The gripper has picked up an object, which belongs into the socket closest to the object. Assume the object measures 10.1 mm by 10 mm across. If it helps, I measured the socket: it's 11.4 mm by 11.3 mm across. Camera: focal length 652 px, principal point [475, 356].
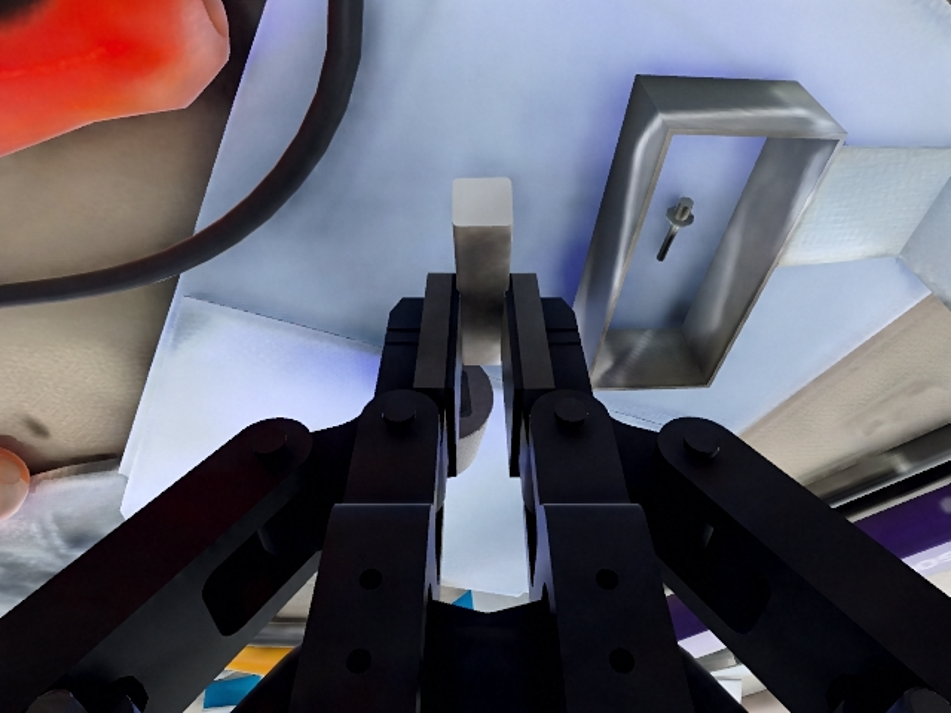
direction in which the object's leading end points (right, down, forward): [0.01, 0.43, 0.90]
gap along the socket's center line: 25 mm
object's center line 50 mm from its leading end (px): [482, 217]

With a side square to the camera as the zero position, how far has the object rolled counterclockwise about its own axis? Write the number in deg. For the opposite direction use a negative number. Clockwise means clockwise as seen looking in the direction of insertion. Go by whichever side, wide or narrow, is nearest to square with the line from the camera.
1

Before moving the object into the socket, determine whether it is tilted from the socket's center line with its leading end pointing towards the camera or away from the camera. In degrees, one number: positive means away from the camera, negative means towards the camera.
2

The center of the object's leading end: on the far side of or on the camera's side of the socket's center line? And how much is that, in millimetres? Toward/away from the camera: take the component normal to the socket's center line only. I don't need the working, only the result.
far side, 3 mm

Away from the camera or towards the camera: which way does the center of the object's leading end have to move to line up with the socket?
towards
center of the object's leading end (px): [482, 346]

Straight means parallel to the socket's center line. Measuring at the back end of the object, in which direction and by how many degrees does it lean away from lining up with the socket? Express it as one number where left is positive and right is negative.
+6°

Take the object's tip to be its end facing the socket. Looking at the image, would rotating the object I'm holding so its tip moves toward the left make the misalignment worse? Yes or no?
No
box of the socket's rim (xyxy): [422, 374, 467, 415]
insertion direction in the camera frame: [-0.11, 0.45, 0.89]
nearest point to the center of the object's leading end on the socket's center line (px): [451, 352]
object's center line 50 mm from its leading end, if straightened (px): [515, 213]
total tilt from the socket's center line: 7 degrees
